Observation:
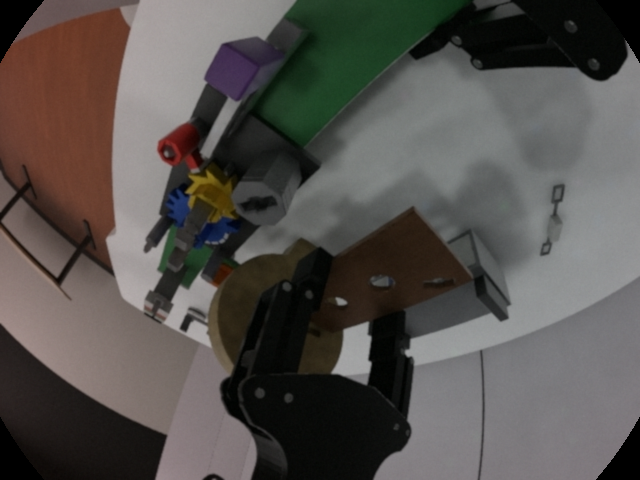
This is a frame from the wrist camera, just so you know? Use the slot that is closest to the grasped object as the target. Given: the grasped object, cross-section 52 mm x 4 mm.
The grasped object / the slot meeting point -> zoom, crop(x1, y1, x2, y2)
crop(180, 90, 490, 400)
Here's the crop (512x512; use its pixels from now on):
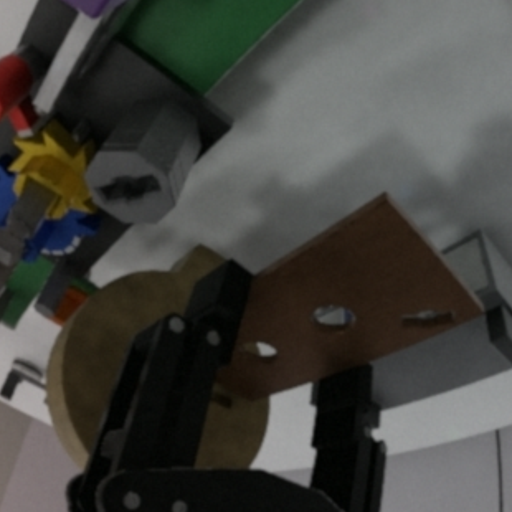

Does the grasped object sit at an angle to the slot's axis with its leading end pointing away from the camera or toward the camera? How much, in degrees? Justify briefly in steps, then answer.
Leading end at [204, 372]
50 mm back along its center line: [294, 333]
If it were straight, that would be at [293, 337]
The difference has a component of 2.3 px away from the camera
At about 1.98 px/mm, that's 2.3 / 1.98 = 1.2 mm
Its rear end leans asin(1.2 / 50) = 1° that way, so its leading end points toward the camera
Answer: toward, 1°

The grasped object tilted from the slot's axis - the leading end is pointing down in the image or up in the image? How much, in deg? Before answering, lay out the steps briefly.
Leading end at [204, 372]
50 mm back along its center line: [294, 333]
If it were straight, that would be at [293, 337]
The difference has a component of 3.1 px up in the image
At about 3.09 px/mm, that's 3.1 / 3.09 = 1.0 mm
Its rear end leans asin(1.0 / 50) = 1° that way, so its leading end points down in the image
Answer: down, 1°

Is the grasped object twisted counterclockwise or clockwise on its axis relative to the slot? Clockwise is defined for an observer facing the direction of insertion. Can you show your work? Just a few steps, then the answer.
Across its leading end, its midline runs from [151, 340] to [251, 398]
Matched to the slot, that would run from [150, 344] to [252, 394]
So it's rolled about 4° clockwise
Answer: clockwise

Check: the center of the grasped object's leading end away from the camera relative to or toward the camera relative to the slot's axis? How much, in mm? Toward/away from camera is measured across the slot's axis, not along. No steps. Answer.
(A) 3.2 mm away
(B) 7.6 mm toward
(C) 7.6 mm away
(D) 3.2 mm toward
C

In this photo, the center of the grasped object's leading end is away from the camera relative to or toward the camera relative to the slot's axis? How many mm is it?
away, 7.6 mm

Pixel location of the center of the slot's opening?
[181, 381]

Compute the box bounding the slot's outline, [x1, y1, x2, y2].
[122, 347, 232, 410]

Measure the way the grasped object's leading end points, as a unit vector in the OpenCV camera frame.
[-0.62, 0.45, 0.64]

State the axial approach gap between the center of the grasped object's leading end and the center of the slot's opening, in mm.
6.8 mm

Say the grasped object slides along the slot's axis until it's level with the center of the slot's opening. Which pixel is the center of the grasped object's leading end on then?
[195, 375]

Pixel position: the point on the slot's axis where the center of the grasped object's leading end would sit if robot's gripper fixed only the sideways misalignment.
[190, 378]

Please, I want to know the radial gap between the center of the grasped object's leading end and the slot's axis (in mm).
7.6 mm
